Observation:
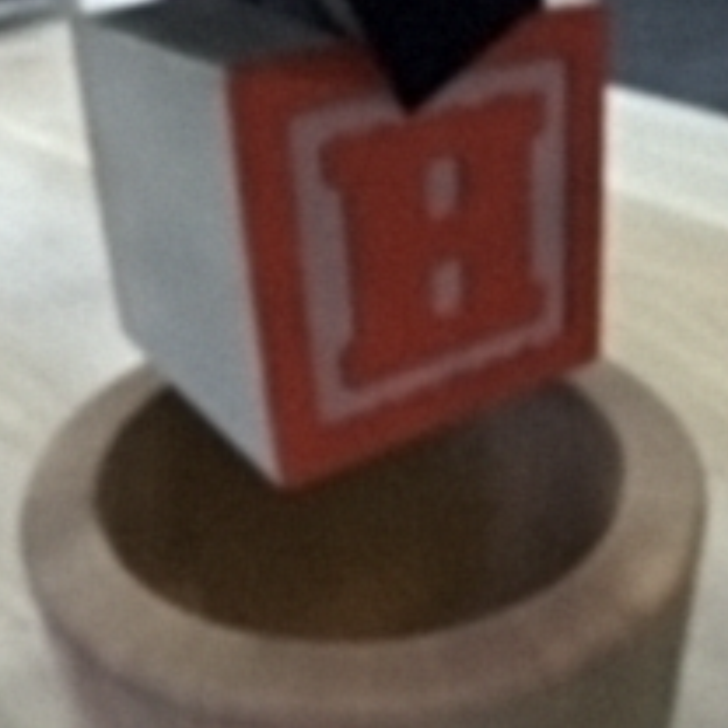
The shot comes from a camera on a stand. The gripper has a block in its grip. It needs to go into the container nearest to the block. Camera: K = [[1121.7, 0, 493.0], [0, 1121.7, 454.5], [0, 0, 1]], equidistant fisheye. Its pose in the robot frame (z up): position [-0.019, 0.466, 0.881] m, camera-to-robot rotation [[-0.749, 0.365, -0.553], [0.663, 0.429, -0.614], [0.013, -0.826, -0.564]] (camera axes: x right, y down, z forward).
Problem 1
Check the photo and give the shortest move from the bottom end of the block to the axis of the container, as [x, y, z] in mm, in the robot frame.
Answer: [2.1, 3.6, 0.0]

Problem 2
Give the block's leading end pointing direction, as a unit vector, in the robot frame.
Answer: [-0.02, 0.03, -1.00]

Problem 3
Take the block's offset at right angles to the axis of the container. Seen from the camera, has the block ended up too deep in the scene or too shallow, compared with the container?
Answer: Too deep

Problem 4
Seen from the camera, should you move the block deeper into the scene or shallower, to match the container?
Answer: Shallower

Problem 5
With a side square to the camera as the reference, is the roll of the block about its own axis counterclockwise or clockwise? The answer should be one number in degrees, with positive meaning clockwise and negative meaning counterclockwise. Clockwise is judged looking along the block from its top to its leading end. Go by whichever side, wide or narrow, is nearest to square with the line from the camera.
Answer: -29

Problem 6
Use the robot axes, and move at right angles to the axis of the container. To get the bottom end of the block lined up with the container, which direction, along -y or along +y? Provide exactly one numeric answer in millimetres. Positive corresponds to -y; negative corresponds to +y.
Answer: -3.6

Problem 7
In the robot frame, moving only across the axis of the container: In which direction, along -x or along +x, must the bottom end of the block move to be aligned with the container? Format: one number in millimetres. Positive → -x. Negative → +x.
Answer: -2.1

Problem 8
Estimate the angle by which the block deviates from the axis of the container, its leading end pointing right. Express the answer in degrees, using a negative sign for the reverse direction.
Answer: 2

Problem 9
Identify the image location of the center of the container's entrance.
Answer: (358, 454)

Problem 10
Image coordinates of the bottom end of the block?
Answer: (349, 346)

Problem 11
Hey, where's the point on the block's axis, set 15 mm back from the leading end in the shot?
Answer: (333, 176)

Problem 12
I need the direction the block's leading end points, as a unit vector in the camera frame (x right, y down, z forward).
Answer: [0.02, 0.83, 0.56]

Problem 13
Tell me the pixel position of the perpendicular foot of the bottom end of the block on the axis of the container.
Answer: (353, 371)

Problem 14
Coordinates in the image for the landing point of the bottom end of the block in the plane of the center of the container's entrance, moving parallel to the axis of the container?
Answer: (354, 427)
